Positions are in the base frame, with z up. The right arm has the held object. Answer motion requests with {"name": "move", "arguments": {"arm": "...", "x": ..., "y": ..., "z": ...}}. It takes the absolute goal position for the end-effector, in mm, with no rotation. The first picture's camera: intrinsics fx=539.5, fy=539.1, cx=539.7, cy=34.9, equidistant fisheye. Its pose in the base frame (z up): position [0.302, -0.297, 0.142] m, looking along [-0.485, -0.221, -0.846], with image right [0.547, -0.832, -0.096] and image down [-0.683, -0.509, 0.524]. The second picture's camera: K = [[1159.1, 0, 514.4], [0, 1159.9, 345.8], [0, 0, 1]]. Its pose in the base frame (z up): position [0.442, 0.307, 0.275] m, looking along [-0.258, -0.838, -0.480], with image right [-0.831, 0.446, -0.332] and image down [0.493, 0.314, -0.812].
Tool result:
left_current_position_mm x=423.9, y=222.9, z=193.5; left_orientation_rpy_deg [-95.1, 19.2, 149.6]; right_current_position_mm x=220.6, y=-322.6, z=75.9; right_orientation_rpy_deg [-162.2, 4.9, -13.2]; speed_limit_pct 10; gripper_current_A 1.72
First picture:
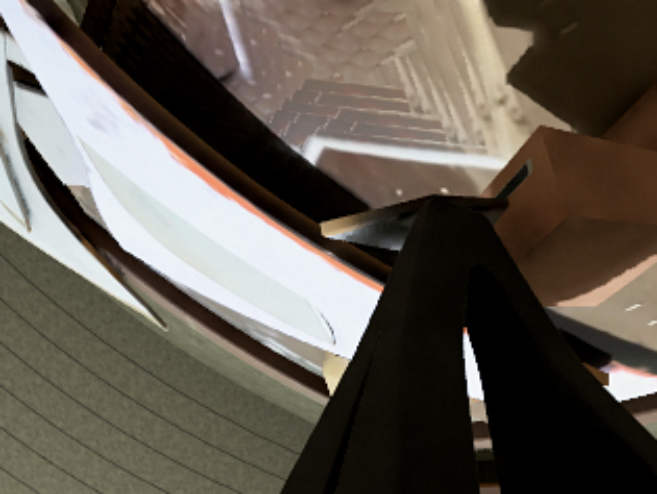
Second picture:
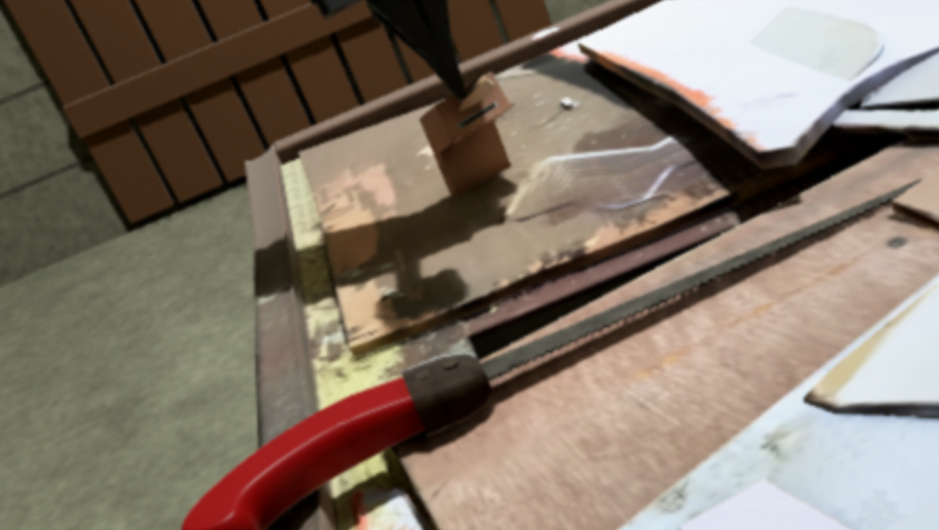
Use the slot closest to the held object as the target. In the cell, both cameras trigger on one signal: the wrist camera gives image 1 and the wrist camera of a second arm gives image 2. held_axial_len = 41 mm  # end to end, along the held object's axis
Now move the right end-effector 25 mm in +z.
{"name": "move", "arguments": {"arm": "right", "x": 220.6, "y": -322.6, "z": 100.9}}
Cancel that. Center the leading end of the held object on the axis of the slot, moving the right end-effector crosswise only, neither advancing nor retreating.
{"name": "move", "arguments": {"arm": "right", "x": 220.1, "y": -320.2, "z": 69.6}}
